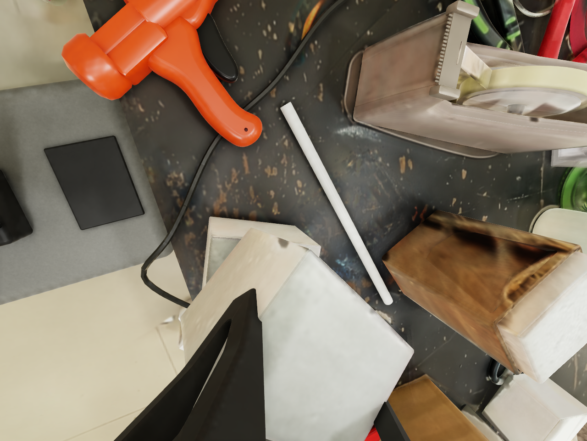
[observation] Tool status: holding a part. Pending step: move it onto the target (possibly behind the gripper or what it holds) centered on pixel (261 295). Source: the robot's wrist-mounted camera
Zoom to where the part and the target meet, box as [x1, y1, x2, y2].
[80, 151, 370, 441]
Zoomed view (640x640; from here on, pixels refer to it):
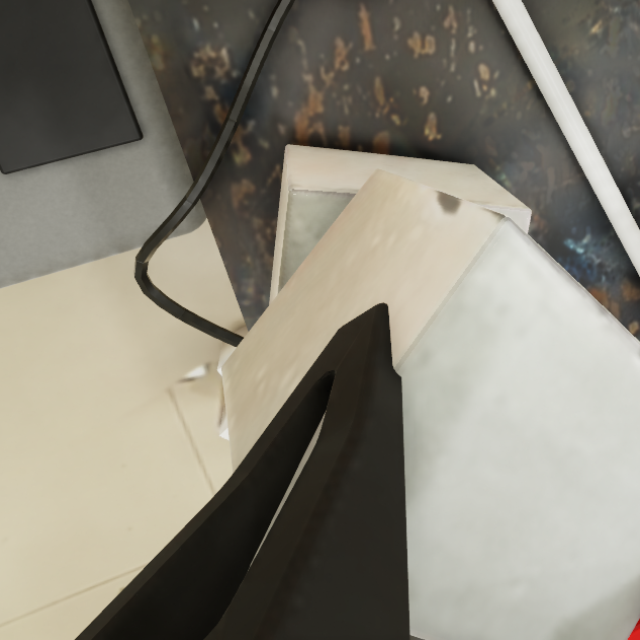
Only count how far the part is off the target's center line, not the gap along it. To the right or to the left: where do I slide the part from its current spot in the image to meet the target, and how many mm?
To the right, 0.7 mm
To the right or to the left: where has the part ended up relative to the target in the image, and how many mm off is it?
To the left, 0.7 mm
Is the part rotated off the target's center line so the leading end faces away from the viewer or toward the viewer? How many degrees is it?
5 degrees away
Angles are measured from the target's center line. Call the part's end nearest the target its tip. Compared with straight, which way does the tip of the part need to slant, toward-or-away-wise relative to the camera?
Toward the camera
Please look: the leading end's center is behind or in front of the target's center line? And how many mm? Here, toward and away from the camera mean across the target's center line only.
3.4 mm in front
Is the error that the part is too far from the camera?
No
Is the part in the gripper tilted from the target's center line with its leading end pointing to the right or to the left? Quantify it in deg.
10 degrees left
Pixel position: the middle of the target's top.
(401, 317)
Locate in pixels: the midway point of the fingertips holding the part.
(504, 409)
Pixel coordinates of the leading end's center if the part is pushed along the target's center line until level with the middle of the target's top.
(396, 310)
